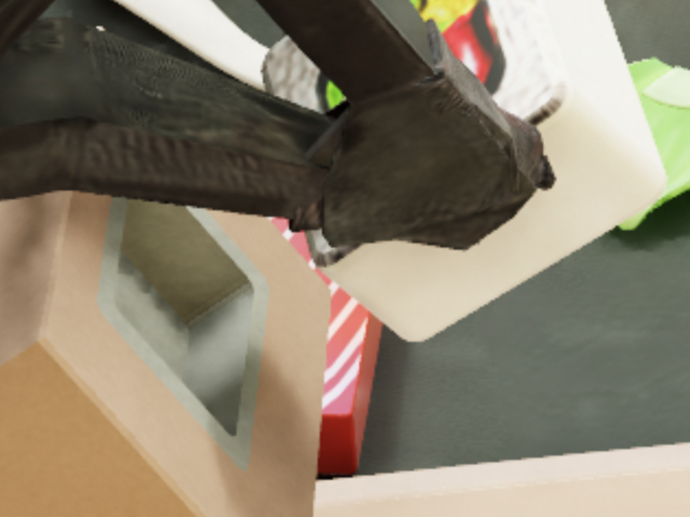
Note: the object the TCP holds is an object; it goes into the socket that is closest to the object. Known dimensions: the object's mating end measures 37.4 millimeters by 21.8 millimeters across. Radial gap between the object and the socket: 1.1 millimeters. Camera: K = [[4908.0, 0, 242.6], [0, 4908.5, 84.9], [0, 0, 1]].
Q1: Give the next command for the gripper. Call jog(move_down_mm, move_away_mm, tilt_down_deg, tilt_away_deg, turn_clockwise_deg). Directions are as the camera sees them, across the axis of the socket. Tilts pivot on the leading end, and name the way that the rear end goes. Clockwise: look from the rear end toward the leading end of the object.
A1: jog(-0.8, 3.8, -1, 0, 23)
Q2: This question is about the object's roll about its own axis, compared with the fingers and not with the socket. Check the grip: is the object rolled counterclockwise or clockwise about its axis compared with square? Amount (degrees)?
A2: 10° counterclockwise
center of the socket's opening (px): [185, 293]
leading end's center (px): [330, 204]
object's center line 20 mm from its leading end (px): [463, 117]
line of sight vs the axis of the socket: 70°
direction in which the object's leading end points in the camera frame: [-0.79, 0.52, 0.31]
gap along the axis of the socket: 23 mm
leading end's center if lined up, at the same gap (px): [334, 193]
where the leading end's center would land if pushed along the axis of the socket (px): [180, 305]
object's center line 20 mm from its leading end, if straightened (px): [461, 115]
